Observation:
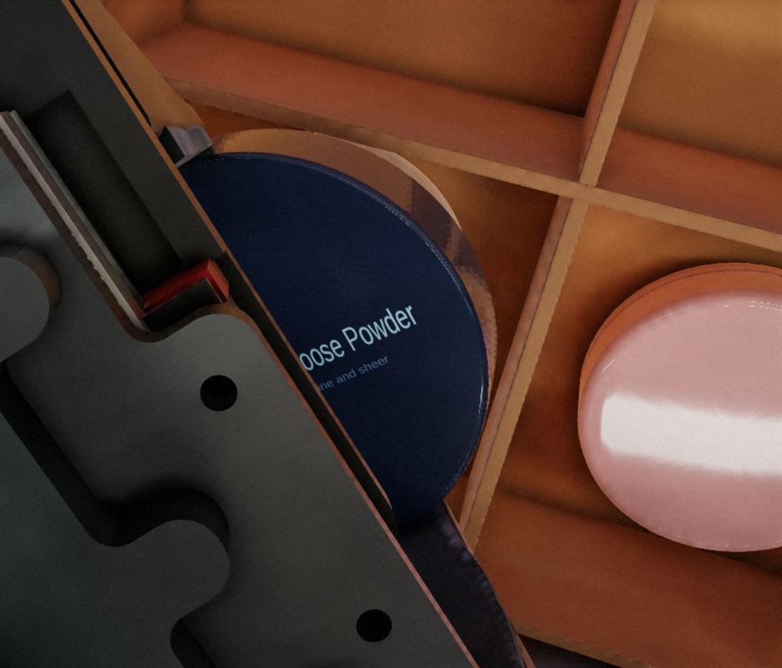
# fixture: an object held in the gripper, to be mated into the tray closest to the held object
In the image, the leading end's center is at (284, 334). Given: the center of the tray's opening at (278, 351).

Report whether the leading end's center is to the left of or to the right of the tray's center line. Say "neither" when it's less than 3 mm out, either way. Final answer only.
Right
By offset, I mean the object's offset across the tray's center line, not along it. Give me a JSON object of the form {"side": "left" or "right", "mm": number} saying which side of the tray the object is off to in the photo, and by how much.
{"side": "right", "mm": 7.0}
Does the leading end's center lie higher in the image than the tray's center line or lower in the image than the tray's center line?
Higher
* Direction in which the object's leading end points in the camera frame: [0.28, -0.40, 0.87]
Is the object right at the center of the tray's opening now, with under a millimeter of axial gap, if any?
No
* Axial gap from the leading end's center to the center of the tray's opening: 22.7 mm
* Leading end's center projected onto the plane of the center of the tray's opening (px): (318, 281)
